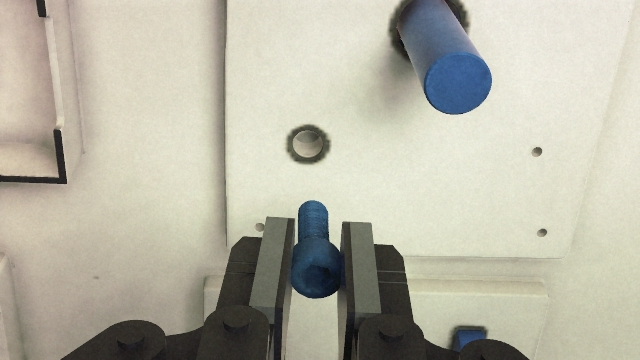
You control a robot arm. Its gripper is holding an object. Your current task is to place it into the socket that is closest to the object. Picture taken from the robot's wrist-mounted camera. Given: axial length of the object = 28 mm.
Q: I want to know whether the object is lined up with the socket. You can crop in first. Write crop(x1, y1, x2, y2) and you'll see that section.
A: crop(200, 120, 390, 310)
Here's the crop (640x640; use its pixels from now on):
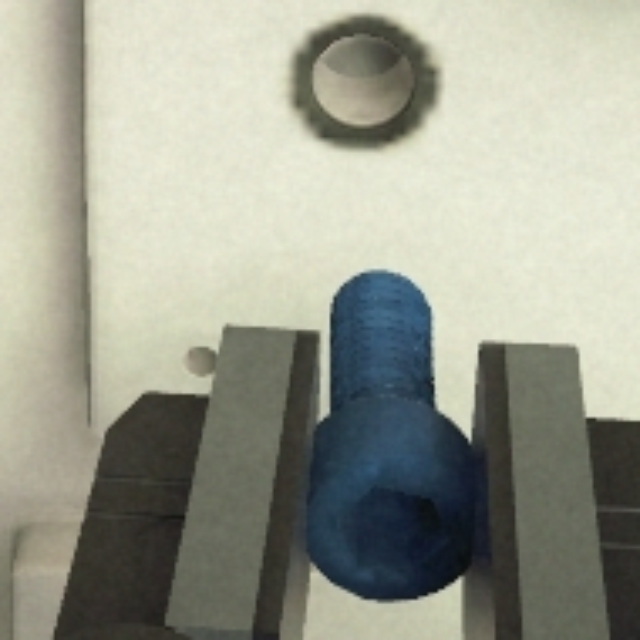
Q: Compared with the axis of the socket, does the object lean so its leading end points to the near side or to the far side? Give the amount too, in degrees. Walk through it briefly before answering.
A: If it were straight, the object would be seen about 32° from end-on
It's seen about 33° from end-on
Its back end leans 33 - 32 = 1° to the far side, so its leading end points to the near side
Answer: Near side, 1°
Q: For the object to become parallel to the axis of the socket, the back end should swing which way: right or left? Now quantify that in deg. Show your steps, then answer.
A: Leading end at (381, 313)
20 mm back along its center line: (389, 465)
If it were straight, that would be at (391, 464)
The difference has a component of 2.6 px left
At about 14.17 px/mm, that's 2.6 / 14.17 = 0.2 mm
Its back end leans asin(0.2 / 20) = 1° that way, so its leading end points right
Answer: Right, 1°
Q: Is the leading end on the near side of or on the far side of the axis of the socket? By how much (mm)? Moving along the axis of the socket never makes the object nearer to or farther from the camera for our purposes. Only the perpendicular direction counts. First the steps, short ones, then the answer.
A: Leading end at (381, 313), socket at (362, 84)
Gap along the axis ≈ 33.1 mm
Pushed straight in, it lands at (367, 113)
Its miss has a component of 29.4 px to the far side
Scale that way ≈ 10.08 px/mm
Offset = 29.4 / 10.08 = 2.9 mm
Answer: Far side, 2.9 mm
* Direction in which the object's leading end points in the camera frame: [-0.04, -0.50, 0.86]
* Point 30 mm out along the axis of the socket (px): (374, 260)
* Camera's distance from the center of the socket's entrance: 22.8 cm
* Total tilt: 1°
